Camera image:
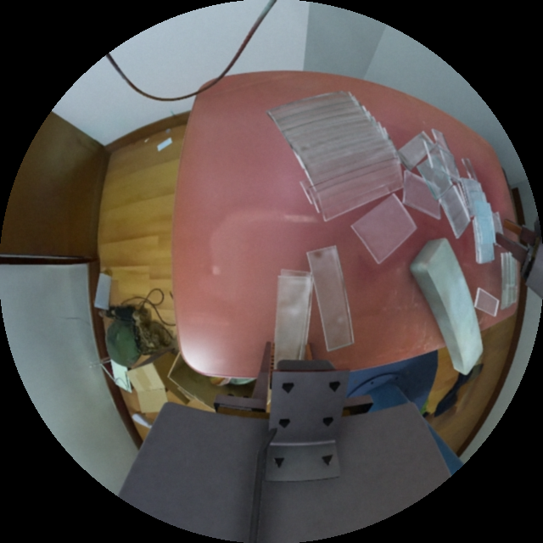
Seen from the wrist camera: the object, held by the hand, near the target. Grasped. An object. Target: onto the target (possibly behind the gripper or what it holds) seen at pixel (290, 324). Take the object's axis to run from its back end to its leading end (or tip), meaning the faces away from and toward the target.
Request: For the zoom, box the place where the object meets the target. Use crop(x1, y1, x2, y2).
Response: crop(230, 200, 420, 390)
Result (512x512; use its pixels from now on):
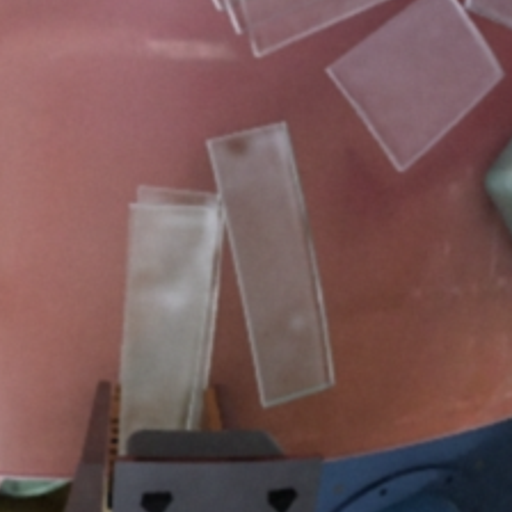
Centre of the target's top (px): (163,335)
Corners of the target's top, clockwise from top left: (137,184), (221,192), (184,461), (108,456)
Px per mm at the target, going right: 3.2
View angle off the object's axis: 27.1 degrees
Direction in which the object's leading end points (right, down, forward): [0.03, -0.14, 0.99]
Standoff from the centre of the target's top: 8 mm
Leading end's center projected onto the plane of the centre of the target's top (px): (163,348)
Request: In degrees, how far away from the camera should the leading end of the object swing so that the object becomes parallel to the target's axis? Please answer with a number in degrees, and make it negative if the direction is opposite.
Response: 7.2
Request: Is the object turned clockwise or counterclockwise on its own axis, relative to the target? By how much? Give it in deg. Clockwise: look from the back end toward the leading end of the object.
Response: Counterclockwise, 2.8 degrees
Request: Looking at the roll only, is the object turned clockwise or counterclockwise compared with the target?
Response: Counterclockwise
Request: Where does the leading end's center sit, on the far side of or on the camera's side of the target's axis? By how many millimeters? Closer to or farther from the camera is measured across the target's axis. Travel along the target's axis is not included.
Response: Far side, 4 mm
